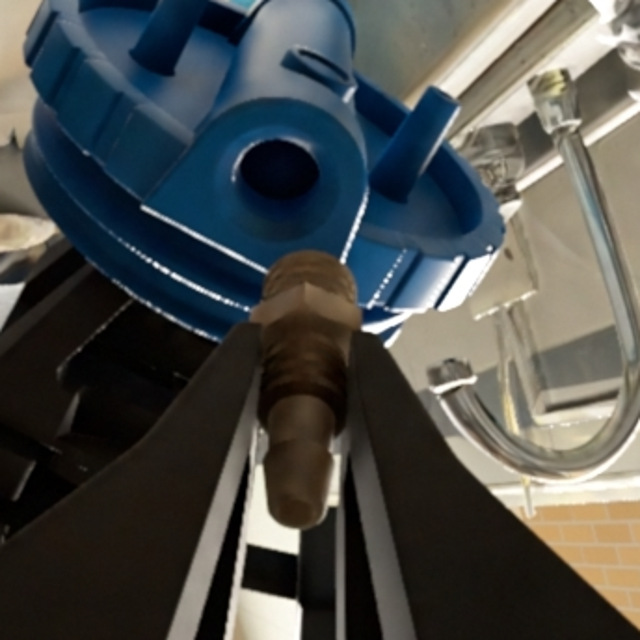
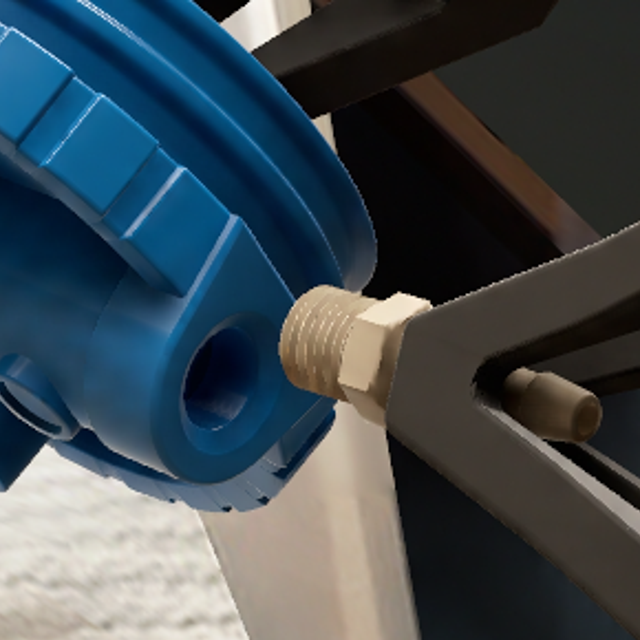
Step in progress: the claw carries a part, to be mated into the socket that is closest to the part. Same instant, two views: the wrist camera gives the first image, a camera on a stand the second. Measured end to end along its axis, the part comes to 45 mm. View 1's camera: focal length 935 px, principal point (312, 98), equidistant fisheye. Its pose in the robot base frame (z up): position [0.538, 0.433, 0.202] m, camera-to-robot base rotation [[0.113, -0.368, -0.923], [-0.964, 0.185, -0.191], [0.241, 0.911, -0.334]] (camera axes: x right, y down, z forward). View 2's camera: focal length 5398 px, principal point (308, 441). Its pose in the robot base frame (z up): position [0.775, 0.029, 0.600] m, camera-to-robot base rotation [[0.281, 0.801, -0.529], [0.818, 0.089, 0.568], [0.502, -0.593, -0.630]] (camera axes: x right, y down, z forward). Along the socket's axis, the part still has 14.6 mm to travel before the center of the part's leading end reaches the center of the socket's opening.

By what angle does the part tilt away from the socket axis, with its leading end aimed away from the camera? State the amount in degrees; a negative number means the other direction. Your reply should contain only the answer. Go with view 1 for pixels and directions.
-4
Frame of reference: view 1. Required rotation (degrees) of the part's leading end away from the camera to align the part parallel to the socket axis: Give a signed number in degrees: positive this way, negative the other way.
4
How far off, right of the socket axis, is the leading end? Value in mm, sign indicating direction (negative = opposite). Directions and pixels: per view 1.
6
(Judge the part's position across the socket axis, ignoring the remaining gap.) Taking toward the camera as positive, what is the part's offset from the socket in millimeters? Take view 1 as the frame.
-9 mm
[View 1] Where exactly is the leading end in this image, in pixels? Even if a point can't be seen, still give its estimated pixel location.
(309, 288)
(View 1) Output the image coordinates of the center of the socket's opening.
(276, 185)
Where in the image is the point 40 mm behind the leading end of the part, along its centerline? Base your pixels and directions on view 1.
(297, 483)
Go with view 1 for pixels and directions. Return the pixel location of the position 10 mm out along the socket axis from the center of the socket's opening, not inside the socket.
(272, 211)
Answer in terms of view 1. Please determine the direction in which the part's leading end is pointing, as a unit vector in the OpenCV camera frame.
[0.03, -0.35, 0.93]
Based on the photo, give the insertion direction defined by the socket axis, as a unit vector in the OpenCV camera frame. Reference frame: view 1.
[0.02, -0.29, 0.96]
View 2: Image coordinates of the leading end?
(312, 336)
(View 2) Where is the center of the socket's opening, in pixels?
(232, 383)
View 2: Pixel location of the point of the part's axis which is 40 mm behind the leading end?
(558, 410)
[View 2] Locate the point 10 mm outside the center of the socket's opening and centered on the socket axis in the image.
(288, 406)
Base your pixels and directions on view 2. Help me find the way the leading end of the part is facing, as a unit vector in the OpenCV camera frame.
[-0.74, -0.24, 0.63]
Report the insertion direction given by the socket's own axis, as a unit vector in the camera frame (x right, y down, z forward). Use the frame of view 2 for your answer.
[-0.72, -0.30, 0.63]
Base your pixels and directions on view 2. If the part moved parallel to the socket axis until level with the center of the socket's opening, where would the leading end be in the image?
(229, 303)
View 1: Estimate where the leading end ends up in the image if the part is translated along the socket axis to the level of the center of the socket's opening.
(312, 243)
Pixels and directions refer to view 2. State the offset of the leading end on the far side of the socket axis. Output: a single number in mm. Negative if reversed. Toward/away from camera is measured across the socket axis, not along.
-6
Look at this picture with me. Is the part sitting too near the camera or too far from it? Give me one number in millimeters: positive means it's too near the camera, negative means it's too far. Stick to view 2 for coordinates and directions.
+6 mm
